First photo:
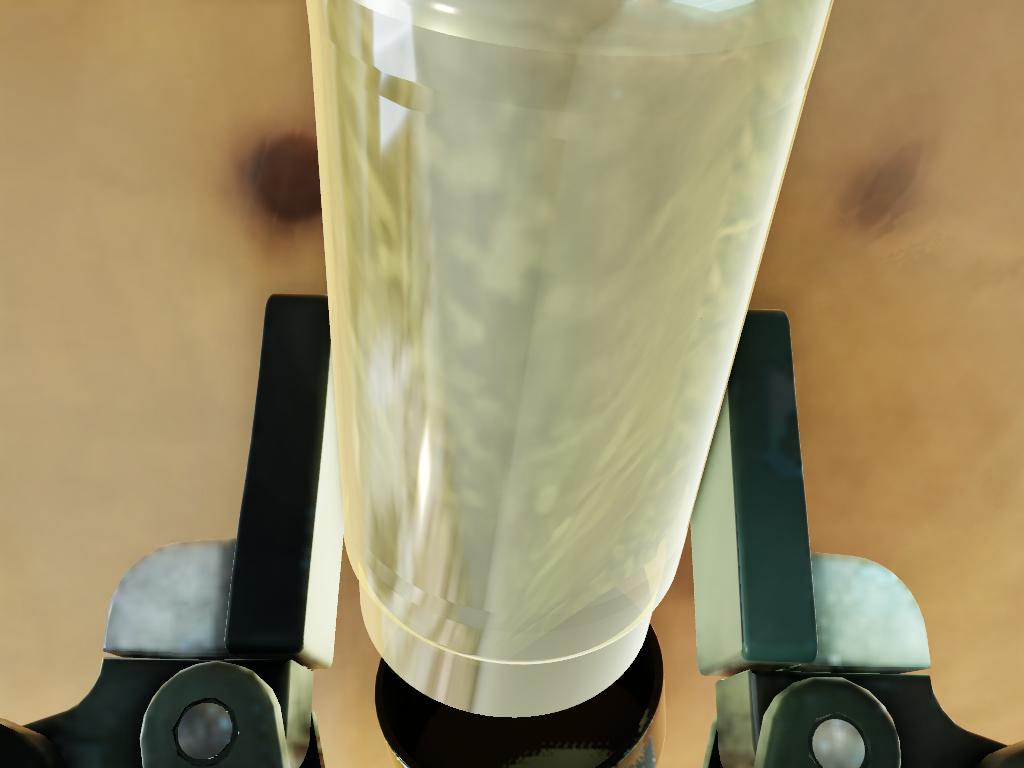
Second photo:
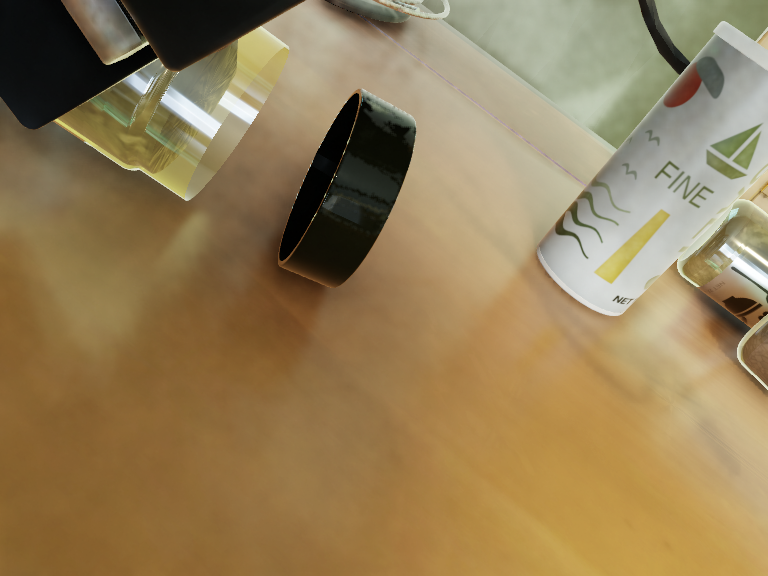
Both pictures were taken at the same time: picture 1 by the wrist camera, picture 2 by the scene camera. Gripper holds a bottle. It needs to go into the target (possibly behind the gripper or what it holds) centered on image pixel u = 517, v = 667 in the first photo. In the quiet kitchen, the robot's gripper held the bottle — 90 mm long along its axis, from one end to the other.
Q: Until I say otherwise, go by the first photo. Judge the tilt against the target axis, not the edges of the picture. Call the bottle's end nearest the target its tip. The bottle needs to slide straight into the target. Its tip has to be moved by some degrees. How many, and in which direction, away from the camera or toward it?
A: 7 degrees, toward the camera.
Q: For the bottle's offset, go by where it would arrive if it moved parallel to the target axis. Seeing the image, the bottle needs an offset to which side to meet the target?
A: The left
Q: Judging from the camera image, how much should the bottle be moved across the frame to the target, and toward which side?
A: 0.6 mm toward the left
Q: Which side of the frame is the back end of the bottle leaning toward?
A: Right
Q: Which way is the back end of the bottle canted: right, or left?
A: It's canted right.
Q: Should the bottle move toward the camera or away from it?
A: away
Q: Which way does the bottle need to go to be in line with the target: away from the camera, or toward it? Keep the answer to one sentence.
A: It needs to go away from the camera.
